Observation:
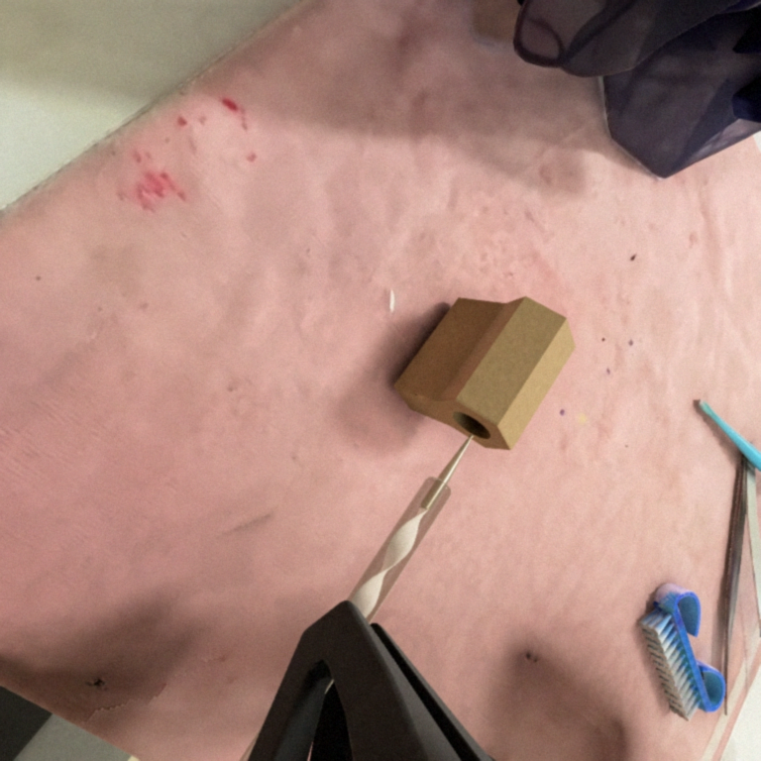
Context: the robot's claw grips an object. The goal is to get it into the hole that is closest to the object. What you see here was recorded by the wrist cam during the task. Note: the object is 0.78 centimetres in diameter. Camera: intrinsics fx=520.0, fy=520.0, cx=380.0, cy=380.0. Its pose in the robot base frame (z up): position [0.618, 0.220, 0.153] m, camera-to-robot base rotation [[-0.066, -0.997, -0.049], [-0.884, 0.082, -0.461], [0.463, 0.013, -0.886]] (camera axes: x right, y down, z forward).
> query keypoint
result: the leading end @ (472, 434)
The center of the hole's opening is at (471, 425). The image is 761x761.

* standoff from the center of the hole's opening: 4.9 mm
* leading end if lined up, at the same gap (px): (462, 438)

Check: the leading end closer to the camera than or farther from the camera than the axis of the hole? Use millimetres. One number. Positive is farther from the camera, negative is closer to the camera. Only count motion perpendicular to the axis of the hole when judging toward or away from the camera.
-8.8

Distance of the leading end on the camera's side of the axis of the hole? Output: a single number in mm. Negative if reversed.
+8.8

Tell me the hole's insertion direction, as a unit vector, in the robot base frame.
[0.71, -0.70, 0.00]
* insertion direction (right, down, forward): [0.57, -0.77, 0.29]
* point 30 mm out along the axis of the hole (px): (414, 510)

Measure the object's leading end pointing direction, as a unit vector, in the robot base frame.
[0.68, -0.73, -0.06]
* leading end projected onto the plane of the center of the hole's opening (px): (481, 420)
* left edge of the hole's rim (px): (452, 413)

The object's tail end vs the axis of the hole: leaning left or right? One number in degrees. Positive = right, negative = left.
0

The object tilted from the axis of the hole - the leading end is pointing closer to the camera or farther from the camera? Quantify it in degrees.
farther, 4 deg

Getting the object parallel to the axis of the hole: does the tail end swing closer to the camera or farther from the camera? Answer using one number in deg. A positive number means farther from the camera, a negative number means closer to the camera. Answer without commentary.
+4
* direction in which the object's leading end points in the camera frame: [0.57, -0.74, 0.36]
